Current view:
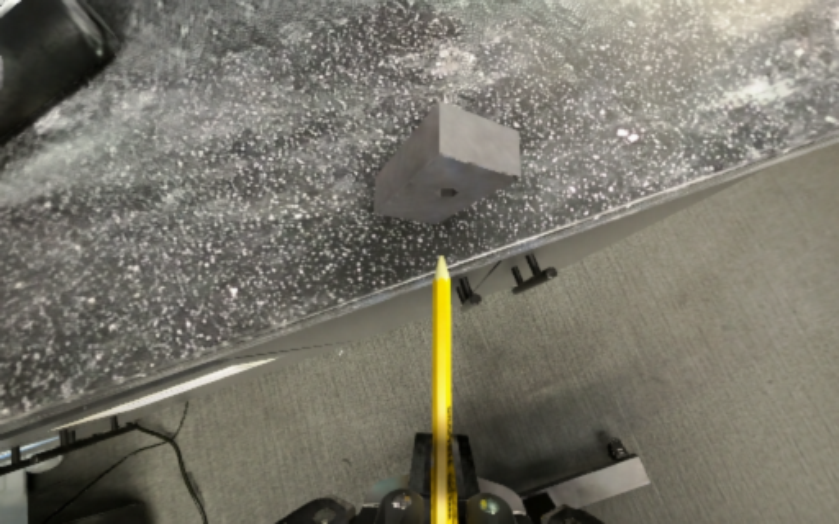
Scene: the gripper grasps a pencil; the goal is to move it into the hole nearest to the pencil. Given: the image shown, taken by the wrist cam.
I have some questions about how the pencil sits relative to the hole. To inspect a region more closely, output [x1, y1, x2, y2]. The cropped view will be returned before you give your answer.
[310, 130, 530, 350]
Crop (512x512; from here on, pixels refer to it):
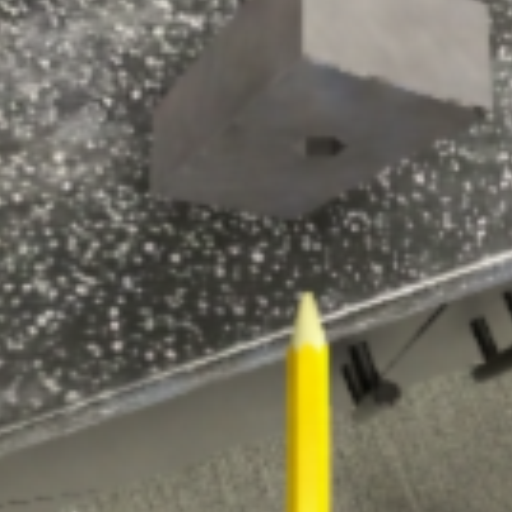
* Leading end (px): [307, 291]
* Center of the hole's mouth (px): [319, 147]
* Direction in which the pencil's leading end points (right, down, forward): [0.01, -0.99, 0.16]
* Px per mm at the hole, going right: 5.1
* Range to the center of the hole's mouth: 15.2 cm
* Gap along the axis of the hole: 31 mm
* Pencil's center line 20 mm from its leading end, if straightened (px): [308, 399]
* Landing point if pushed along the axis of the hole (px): [307, 138]
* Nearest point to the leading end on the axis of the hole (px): [320, 296]

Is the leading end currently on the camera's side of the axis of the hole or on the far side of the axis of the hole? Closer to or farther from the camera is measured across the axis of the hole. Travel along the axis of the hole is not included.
Camera's side
